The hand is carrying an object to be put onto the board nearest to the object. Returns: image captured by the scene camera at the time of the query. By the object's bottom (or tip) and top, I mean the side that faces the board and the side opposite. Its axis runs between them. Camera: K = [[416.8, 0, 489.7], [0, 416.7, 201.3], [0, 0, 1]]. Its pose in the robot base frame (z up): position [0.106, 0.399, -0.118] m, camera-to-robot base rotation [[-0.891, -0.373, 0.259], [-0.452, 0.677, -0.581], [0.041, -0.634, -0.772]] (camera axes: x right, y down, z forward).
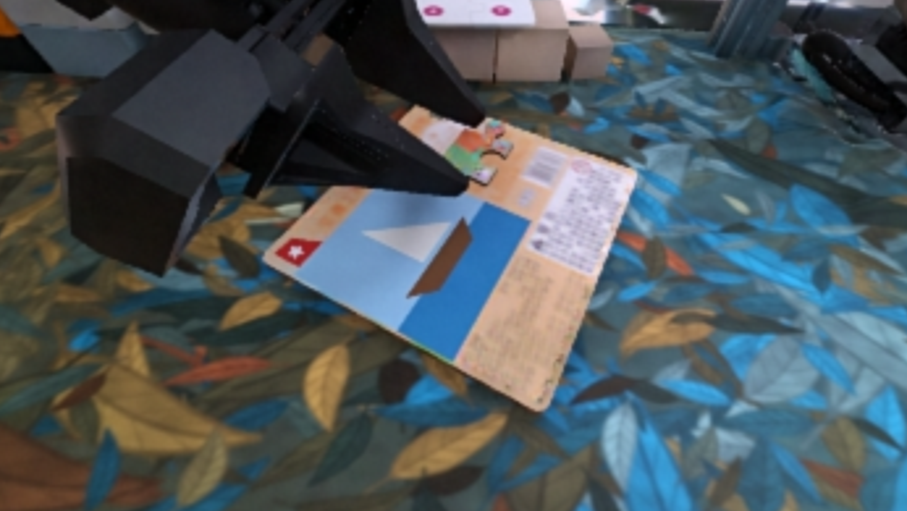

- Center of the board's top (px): (469, 210)
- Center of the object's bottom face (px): (475, 158)
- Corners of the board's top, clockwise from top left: (257, 259), (426, 94), (639, 171), (545, 417)
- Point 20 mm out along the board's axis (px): (469, 185)
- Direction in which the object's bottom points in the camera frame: [-0.01, 0.64, 0.77]
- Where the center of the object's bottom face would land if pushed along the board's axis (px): (474, 202)

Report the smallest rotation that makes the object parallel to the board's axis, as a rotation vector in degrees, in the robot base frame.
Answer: [1, -2, 0]

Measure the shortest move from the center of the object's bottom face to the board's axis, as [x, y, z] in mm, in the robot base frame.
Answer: [-0.4, 6.5, 0.0]

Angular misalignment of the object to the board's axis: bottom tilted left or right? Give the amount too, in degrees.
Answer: Right, 2 degrees

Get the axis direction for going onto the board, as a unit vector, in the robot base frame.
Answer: [0.00, 0.00, -1.00]

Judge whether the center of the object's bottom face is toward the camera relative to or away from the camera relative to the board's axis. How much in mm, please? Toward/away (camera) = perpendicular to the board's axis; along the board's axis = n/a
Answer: Away, 6 mm

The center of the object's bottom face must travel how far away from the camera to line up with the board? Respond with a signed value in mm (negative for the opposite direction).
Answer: -6

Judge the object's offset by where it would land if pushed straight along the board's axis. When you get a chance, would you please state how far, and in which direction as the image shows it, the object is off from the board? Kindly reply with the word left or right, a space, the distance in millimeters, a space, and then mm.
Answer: right 3 mm

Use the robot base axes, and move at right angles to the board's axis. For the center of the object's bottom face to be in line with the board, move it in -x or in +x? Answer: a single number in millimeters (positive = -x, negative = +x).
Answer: 0
